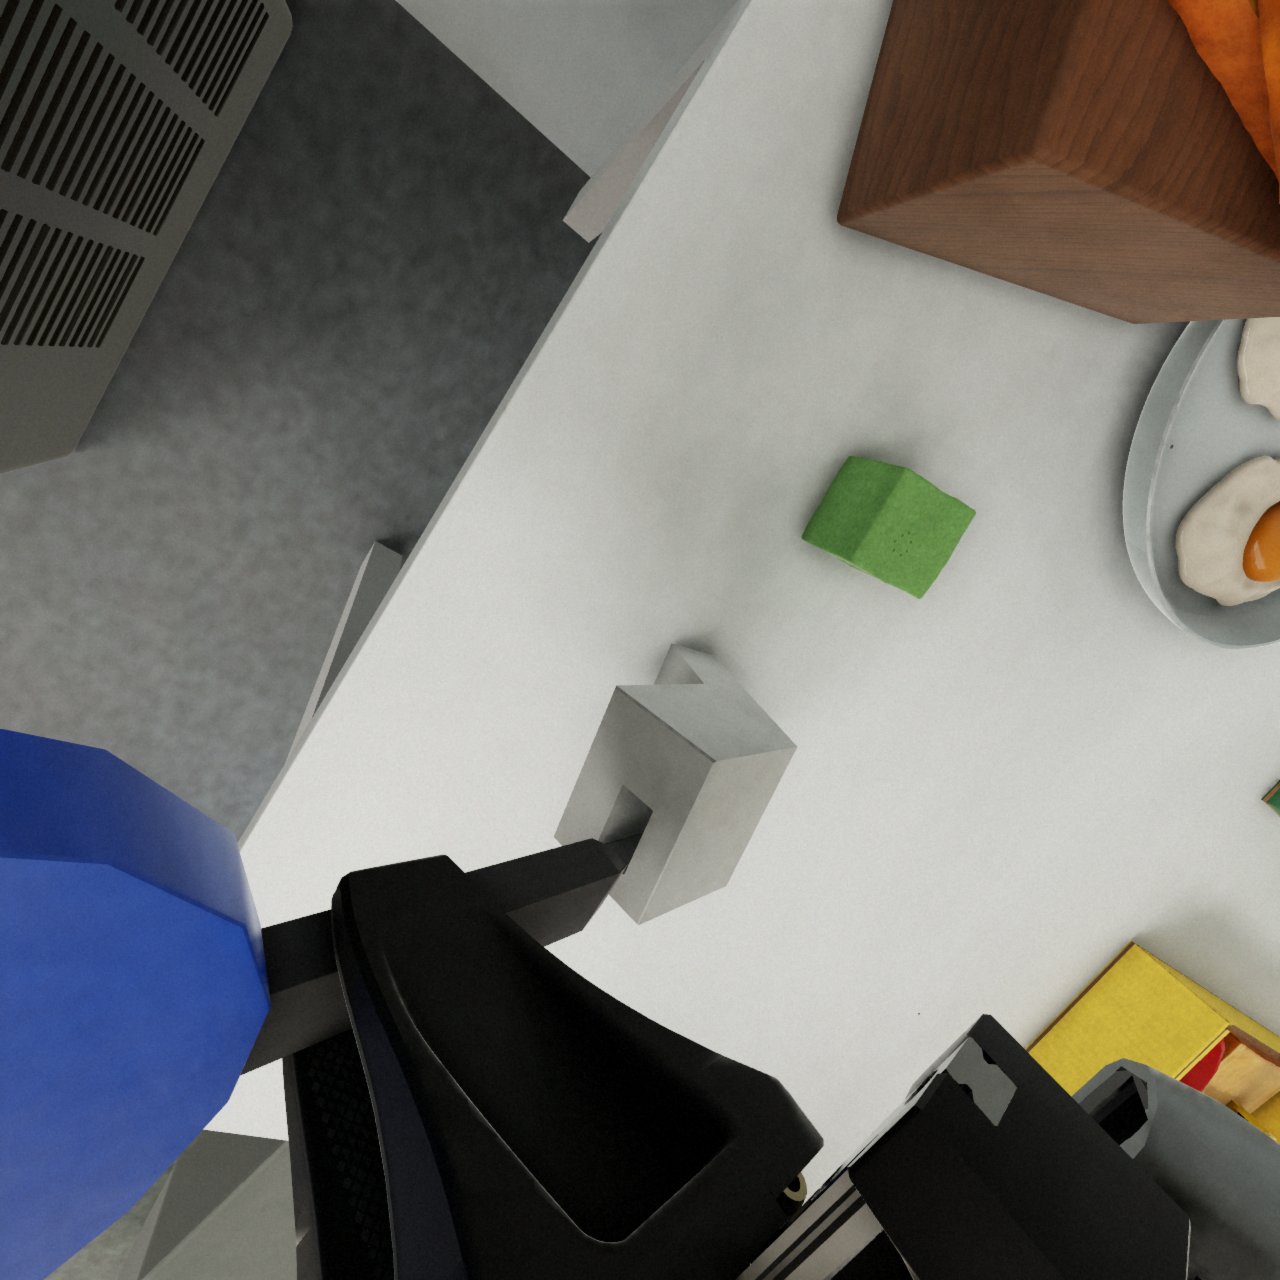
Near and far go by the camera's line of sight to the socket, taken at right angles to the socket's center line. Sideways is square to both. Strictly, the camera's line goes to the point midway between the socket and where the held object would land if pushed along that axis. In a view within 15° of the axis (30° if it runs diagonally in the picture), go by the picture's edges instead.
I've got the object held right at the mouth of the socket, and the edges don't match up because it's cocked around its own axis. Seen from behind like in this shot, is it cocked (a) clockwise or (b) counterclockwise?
a

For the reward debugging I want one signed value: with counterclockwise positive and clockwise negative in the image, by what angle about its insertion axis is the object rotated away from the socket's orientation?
-8°

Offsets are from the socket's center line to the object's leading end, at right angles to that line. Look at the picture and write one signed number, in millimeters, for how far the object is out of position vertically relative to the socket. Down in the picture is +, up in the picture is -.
+10 mm

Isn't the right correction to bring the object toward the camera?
No
